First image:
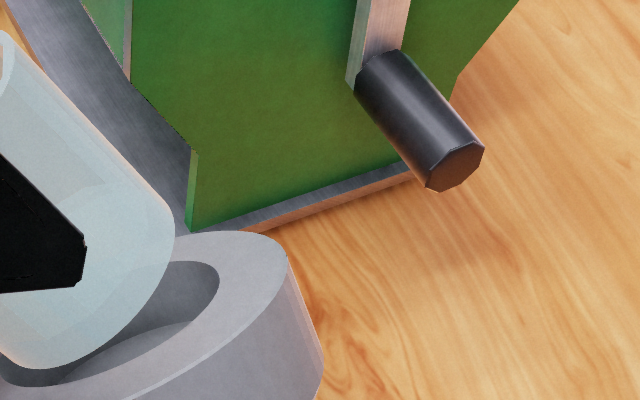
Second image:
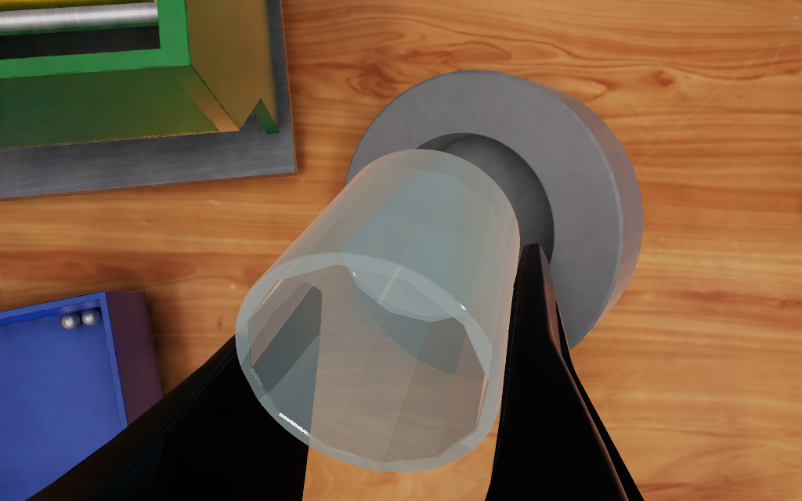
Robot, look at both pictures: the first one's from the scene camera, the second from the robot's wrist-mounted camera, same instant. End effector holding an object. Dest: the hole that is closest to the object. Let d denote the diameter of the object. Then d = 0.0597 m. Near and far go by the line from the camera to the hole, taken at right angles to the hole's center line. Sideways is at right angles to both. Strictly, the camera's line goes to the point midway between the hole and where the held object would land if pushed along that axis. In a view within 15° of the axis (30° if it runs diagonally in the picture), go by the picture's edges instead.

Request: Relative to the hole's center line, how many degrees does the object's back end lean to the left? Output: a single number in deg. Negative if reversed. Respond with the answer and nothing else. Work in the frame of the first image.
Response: 19

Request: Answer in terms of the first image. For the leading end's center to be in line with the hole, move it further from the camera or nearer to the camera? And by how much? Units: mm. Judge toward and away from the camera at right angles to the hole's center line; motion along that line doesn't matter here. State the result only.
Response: 5.7 mm nearer

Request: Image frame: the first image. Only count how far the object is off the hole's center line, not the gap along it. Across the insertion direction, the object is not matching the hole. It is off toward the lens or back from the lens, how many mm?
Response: Back from the lens, 5.7 mm.

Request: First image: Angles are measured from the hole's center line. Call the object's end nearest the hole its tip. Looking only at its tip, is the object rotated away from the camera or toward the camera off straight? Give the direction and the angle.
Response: Away from the camera, 18°

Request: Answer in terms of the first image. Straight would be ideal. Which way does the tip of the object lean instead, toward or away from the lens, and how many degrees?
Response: Away from the lens, 18°

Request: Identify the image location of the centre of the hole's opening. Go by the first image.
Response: [110, 318]

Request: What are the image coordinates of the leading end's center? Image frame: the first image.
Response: [84, 274]

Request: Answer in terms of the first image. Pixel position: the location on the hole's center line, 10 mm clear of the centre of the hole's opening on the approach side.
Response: [95, 287]

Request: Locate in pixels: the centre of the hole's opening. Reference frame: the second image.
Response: [458, 231]

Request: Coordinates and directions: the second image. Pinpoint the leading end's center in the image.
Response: [424, 239]

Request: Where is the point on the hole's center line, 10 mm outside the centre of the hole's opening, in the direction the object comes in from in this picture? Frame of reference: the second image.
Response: [444, 234]

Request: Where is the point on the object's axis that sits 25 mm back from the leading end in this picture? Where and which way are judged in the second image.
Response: [406, 278]

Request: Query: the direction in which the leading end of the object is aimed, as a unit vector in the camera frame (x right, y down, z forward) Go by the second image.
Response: [0.25, -0.46, 0.85]

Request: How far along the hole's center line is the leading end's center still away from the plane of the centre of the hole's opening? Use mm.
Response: 12.8 mm

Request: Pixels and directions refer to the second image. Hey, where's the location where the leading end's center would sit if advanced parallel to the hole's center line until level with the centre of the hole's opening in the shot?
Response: [444, 234]

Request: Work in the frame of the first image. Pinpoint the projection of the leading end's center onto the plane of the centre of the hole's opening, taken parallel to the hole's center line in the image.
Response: [102, 314]

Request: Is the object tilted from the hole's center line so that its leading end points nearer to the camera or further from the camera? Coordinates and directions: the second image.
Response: further

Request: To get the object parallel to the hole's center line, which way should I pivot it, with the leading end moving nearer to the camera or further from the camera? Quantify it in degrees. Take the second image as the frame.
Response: 12° nearer
